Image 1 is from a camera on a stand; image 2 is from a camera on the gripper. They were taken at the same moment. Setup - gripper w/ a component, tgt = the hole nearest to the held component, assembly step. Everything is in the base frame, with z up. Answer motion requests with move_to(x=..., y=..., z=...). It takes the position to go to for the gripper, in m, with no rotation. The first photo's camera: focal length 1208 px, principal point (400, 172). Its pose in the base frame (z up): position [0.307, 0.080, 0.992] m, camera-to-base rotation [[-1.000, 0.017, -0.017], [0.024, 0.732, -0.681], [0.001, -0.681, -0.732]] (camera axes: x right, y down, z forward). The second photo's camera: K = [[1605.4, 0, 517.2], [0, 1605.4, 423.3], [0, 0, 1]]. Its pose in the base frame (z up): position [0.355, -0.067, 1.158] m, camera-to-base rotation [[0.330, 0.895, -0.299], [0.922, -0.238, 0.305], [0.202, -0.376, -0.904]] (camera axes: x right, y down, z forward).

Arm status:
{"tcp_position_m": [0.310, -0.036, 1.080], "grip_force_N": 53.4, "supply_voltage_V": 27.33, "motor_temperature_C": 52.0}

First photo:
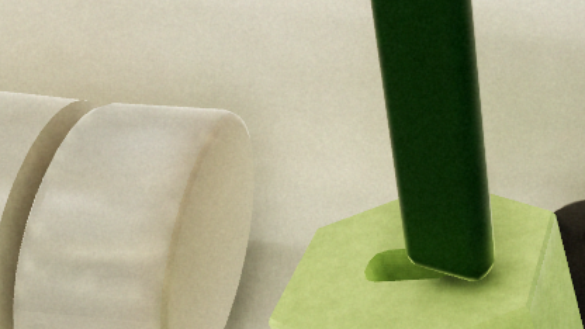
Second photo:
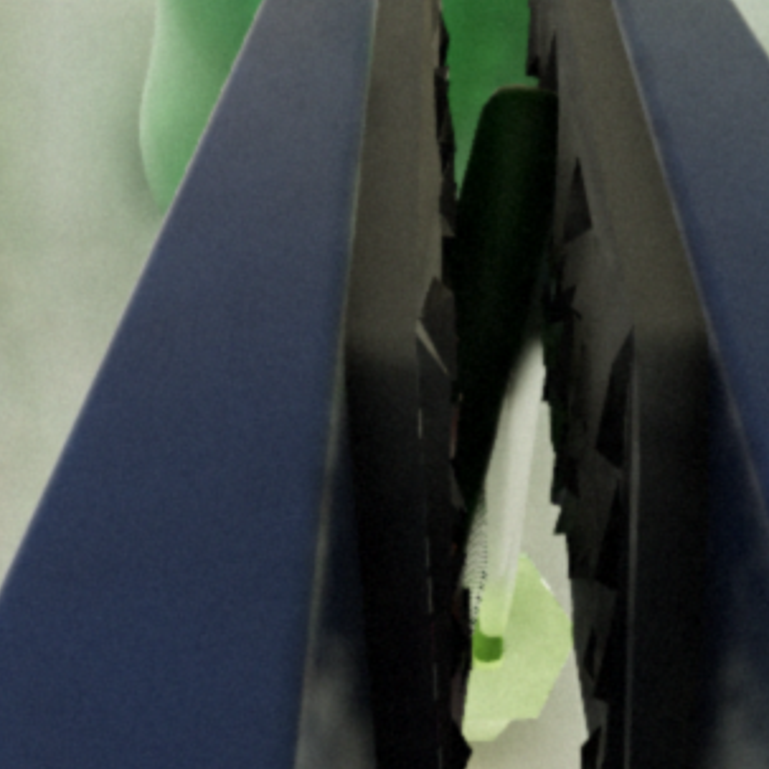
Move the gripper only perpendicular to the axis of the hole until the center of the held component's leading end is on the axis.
move_to(x=0.314, y=-0.039, z=1.078)

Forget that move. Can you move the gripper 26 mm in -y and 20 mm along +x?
move_to(x=0.330, y=-0.062, z=1.080)
